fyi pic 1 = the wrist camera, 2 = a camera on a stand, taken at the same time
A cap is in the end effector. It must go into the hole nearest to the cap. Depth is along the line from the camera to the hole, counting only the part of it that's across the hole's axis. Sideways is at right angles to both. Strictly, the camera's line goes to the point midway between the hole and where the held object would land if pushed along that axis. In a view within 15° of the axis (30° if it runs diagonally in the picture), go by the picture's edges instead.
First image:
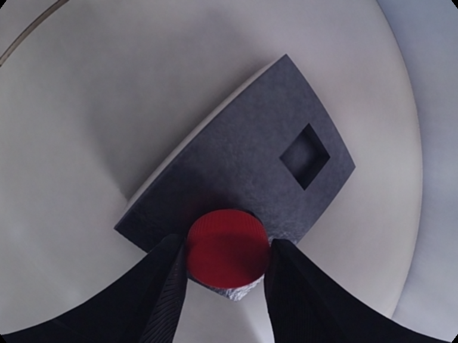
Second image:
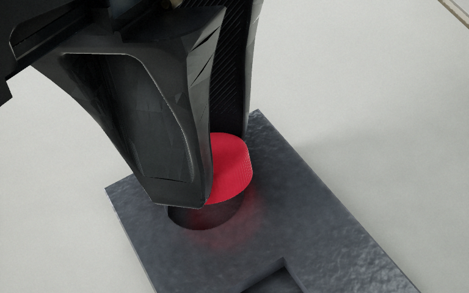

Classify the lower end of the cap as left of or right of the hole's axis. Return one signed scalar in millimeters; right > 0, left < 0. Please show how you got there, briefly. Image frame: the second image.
Leading end at (212, 178), hole at (203, 194)
Gap along the axis ≈ 6.2 mm
Pushed straight in, it lands at (215, 188)
Its miss has a component of 13.4 px right
Scale that way ≈ 2.65 px/mm
Offset = 13.4 / 2.65 = 5.1 mm
So: 5.1

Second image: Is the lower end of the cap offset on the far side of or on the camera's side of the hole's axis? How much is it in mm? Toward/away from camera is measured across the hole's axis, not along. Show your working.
The second image: leading end at (212, 178), hole at (203, 194)
The first image: leading end at (227, 243), hole at (231, 241)
Let g be the gap along the axis, d the offset away from the second image's camera, and s the offset to the right in the second image
s ≈ 5.1 mm
In the second image it looks 4.6 mm out along the axis: 0.59 g + 0.81 d - 0.02 s = 4.6
In the first image it looks -1.6 mm across the axis (right is positive): -1.0 d - 0.07 s = -1.6
Solving: g = 6.3 mm, d = 1.2 mm
So: 1.2 mm to the far side

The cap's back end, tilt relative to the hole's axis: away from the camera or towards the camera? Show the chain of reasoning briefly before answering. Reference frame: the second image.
If it were straight, the cap would be seen about 38° from end-on
It's seen about 55° from end-on
Its back end leans 55 - 38 = 17° away from the camera, so its leading end points towards the camera
So: Away
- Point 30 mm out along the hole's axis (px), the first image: (262, 289)
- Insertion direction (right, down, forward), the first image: [-0.30, -0.18, 0.94]
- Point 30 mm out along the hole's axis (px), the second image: (186, 144)
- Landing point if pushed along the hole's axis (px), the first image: (222, 235)
